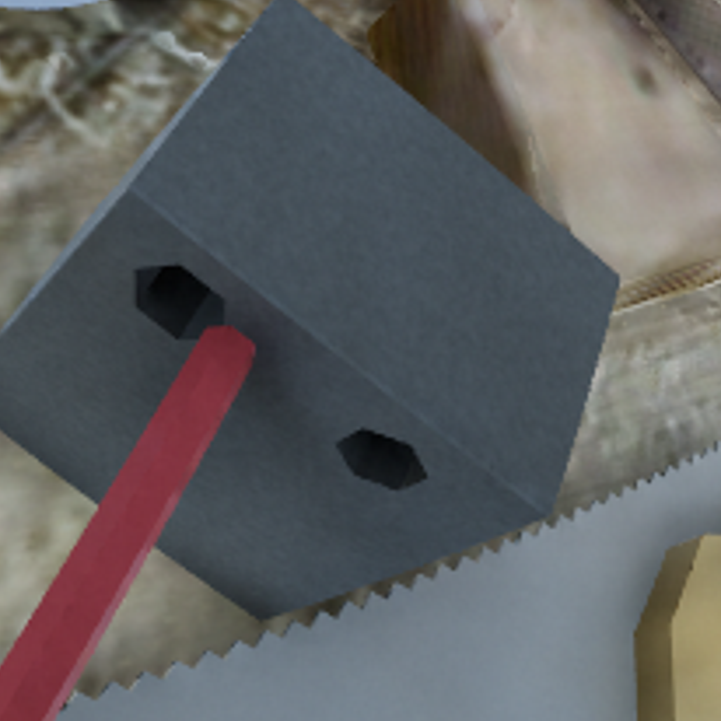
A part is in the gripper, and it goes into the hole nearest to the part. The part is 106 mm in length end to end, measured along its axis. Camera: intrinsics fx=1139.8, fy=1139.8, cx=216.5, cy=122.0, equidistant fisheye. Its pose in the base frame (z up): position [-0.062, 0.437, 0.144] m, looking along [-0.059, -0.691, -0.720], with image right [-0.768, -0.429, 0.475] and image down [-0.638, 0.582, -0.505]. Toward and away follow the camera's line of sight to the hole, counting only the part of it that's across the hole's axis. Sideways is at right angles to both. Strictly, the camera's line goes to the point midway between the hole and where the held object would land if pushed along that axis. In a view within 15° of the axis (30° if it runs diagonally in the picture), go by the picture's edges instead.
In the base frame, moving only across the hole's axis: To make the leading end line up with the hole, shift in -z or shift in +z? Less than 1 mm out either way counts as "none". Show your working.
Move right ≈ -6.6 mm, along [-0.98, 0.00, 0.20]
Move away from the camera ≈ 0.6 mm, along [-0.20, 0.00, -0.98]
z: -6.6 × 0.2 + 0.6 × -0.98 = -1.9 mm
=> -z

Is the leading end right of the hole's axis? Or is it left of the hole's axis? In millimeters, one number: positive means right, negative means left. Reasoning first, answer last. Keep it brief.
Leading end at [229, 346], hole at [178, 303]
Gap along the axis ≈ 1.5 mm
Pushed straight in, it lands at [235, 335]
Its miss has a component of 65.1 px right
Scale that way ≈ 9.92 px/mm
Offset = 65.1 / 9.92 = 6.6 mm
=> 6.6

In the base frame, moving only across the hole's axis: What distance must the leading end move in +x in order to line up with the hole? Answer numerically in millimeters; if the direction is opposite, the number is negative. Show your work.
Move right ≈ -6.6 mm, along [-0.98, 0.00, 0.20]
Move away from the camera ≈ 0.6 mm, along [-0.20, 0.00, -0.98]
x: -6.6 × -0.98 + 0.6 × -0.2 = 6.3 mm
=> 6.3

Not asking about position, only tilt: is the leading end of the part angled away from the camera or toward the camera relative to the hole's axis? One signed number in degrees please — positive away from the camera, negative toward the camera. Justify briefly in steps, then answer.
If it were straight, the part would be seen about 55° from end-on
It's seen about 51° from end-on
Its tail end leans 55 - 51 = 4° toward the camera, so its leading end points away from the camera
=> 4

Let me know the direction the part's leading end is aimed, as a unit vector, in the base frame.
[0.00, -1.00, -0.08]

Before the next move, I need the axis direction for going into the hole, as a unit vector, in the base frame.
[0.00, -1.00, 0.00]

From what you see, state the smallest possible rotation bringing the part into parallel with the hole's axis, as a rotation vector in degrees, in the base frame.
[-5, 0, 0]

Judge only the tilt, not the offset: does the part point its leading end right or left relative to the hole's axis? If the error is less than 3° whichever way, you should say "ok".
ok
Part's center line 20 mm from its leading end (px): [143, 496]
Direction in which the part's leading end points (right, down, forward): [0.39, -0.54, 0.75]
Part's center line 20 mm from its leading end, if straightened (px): [135, 500]
